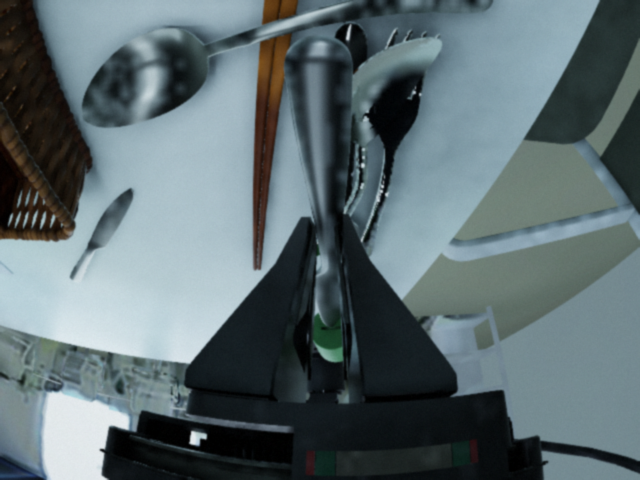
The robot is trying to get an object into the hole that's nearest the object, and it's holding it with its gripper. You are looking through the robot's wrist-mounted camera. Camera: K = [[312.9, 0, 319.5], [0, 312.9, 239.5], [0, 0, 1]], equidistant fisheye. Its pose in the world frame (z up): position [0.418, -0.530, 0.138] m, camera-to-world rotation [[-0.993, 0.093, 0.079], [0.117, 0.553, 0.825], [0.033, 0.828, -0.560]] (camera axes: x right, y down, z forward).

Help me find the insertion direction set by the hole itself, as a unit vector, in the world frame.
[0.00, 1.00, 0.00]

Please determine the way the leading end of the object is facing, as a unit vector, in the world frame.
[0.06, 1.00, -0.04]
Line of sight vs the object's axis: 16°

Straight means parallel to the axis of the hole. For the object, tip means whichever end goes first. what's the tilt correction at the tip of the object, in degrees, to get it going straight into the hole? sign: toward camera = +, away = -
+3°

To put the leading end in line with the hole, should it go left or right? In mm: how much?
Right, 0.2 mm

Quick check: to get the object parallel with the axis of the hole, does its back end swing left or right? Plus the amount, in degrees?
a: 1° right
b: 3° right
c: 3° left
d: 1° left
c

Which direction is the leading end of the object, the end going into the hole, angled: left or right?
left

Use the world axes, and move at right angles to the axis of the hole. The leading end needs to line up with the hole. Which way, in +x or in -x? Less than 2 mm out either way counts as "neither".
neither
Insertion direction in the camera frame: [0.12, 0.55, 0.82]
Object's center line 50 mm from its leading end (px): (329, 306)
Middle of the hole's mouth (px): (331, 328)

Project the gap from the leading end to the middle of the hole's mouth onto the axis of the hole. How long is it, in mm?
Unclear from this far: probably 0 to 20 mm. A closer look would settle it.
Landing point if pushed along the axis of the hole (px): (331, 328)
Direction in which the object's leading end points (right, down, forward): [0.06, 0.53, 0.85]
